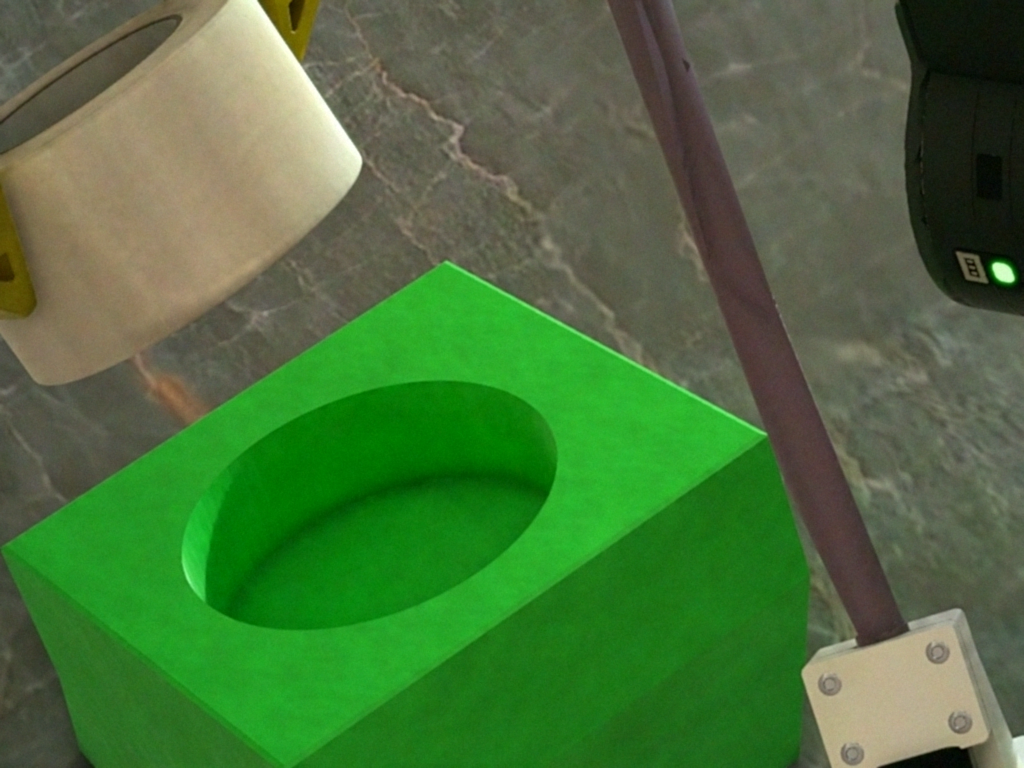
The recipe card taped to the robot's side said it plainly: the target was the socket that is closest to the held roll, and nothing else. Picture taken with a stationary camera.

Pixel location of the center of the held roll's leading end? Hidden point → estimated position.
(197, 267)
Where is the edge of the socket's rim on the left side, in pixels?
(184, 572)
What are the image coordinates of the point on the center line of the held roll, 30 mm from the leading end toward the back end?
(96, 121)
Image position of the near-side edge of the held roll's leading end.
(200, 317)
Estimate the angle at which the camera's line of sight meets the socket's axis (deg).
56°
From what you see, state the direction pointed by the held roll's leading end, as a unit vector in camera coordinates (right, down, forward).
[0.53, 0.80, 0.28]
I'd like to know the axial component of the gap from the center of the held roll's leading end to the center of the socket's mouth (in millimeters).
45.1 mm
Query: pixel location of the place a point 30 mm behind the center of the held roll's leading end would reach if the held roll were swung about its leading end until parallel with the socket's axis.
(138, 118)
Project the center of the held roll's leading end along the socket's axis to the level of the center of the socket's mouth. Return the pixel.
(281, 476)
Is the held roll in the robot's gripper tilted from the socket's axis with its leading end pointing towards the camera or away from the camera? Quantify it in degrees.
towards, 17°
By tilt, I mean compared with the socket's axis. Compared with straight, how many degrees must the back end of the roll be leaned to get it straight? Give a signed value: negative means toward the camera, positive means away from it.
-17°
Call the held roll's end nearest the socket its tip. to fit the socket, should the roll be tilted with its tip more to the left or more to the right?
left
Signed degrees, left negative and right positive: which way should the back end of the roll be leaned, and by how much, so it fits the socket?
+13°
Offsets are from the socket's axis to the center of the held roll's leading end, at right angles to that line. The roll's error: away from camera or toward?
Away from the camera.
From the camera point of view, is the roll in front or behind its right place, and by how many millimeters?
Behind, 16.9 mm
